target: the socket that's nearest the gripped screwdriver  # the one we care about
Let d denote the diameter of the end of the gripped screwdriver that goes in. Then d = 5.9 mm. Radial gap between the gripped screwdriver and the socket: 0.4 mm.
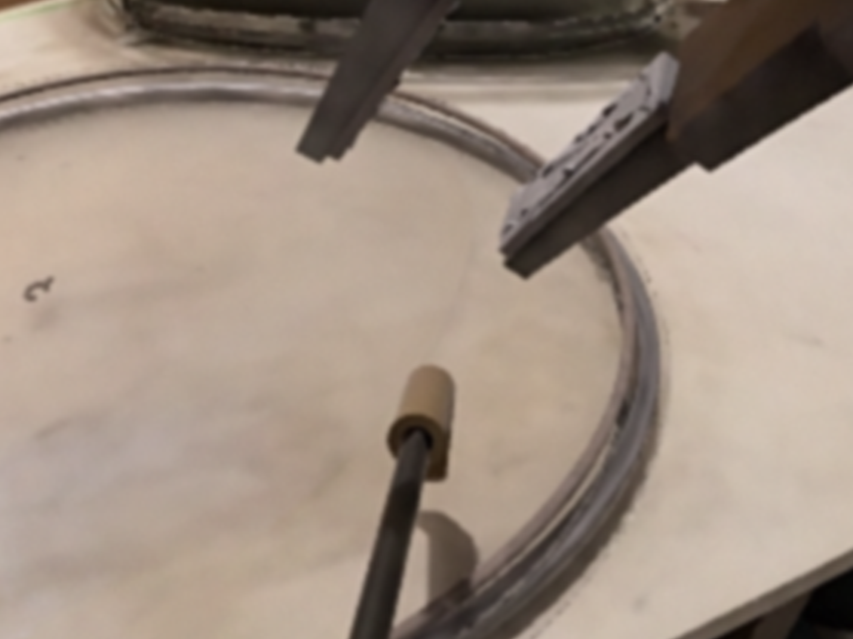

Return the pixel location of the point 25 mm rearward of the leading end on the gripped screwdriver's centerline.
(403, 496)
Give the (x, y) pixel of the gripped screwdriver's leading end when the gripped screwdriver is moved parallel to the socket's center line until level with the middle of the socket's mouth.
(419, 433)
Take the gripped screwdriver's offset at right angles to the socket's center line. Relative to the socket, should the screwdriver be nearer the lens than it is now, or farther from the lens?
Farther
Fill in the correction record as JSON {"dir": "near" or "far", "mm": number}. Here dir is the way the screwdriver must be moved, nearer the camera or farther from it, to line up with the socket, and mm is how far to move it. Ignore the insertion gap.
{"dir": "far", "mm": 2}
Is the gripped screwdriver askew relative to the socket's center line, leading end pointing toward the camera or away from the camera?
toward
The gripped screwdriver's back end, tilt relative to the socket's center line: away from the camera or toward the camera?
away
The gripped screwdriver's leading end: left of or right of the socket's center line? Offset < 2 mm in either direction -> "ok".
ok
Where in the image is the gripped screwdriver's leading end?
(418, 434)
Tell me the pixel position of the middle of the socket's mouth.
(416, 441)
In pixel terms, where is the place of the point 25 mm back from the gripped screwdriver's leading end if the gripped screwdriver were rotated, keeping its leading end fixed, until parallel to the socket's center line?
(407, 478)
